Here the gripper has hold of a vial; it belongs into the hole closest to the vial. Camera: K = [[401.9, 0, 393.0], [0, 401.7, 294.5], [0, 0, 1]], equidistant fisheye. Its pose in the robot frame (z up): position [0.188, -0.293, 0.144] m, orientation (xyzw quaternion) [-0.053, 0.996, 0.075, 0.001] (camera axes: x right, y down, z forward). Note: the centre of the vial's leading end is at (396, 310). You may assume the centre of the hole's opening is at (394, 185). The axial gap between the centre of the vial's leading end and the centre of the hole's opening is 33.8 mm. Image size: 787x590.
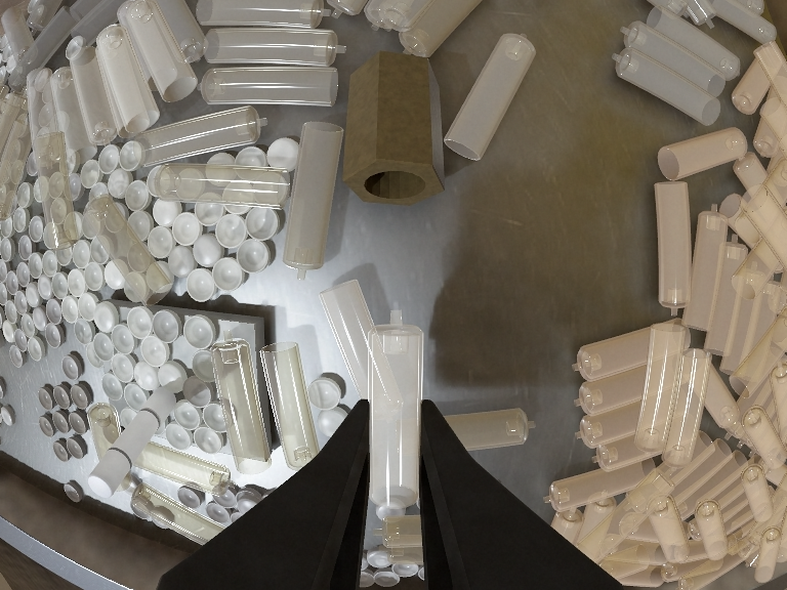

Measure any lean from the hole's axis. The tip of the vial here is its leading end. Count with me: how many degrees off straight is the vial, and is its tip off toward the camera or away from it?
14 degrees, toward the camera.
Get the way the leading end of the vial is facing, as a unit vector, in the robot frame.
[0.10, -0.99, -0.11]
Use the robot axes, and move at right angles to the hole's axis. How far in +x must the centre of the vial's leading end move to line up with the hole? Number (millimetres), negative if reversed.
0.6
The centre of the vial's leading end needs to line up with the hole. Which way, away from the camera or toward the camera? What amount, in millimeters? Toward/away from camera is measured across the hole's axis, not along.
toward, 3.1 mm
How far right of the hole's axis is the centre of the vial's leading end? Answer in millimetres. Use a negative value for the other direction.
0.5
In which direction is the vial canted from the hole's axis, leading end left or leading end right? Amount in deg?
0°
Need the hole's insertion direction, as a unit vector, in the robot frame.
[0.10, -0.93, -0.35]
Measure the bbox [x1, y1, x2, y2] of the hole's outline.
[364, 170, 425, 198]
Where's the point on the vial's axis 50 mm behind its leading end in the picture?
(394, 485)
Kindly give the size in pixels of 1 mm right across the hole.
3.7
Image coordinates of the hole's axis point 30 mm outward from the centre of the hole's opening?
(394, 293)
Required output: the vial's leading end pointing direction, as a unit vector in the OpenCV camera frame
[0.01, -1.00, -0.04]
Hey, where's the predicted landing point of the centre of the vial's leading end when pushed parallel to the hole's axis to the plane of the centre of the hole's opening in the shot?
(396, 190)
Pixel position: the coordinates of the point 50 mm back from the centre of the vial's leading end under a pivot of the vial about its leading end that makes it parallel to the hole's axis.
(395, 502)
